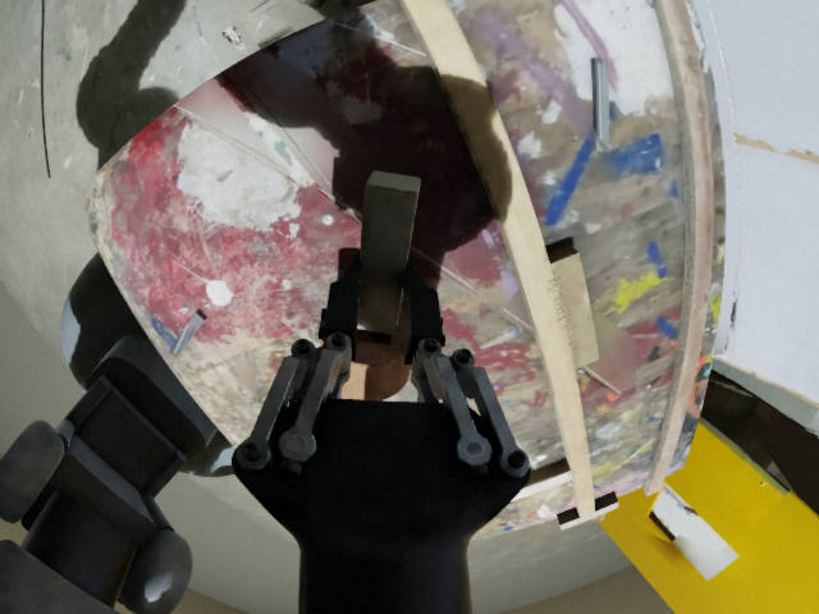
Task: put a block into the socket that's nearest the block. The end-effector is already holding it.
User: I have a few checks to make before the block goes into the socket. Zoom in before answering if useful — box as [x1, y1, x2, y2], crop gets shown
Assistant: [280, 180, 480, 380]
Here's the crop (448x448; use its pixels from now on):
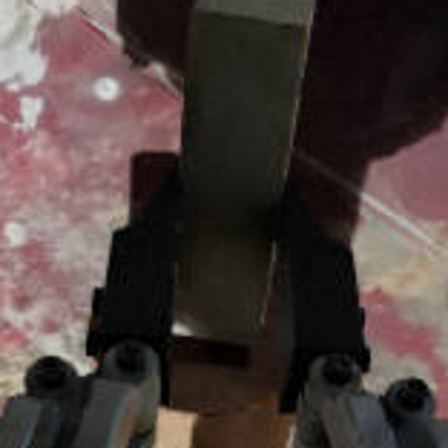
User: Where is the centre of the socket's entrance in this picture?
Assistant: (198, 330)
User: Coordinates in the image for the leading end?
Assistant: (219, 315)
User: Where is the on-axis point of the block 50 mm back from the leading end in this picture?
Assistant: (238, 145)
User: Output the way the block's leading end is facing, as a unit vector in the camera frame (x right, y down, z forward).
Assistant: [-0.13, 0.76, 0.64]
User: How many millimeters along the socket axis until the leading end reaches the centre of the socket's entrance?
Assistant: 6.4 mm
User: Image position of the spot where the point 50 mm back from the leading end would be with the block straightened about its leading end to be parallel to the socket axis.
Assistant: (235, 146)
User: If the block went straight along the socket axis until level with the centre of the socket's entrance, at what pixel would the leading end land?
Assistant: (218, 333)
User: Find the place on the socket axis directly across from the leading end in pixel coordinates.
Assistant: (199, 312)
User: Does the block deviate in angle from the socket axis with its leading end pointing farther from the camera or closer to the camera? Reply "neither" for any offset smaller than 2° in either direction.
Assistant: neither
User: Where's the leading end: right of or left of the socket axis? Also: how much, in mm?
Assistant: right, 5.2 mm
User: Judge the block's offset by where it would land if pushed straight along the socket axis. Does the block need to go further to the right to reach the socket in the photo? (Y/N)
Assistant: N
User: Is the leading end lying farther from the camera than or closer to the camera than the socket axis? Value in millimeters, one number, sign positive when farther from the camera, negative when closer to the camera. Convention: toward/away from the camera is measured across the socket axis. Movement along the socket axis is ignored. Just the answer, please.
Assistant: -0.6
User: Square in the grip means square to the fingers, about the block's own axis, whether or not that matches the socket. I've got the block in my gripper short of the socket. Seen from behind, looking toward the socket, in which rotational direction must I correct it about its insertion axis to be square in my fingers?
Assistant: Counter-clockwise
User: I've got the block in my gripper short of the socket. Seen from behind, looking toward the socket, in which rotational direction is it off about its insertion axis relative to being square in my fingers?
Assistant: Clockwise
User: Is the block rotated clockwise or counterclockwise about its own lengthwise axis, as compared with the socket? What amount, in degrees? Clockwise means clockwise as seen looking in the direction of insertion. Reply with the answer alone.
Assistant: clockwise, 6.1°
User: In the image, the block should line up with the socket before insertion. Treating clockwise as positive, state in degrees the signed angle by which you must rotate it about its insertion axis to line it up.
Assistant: -6.1°
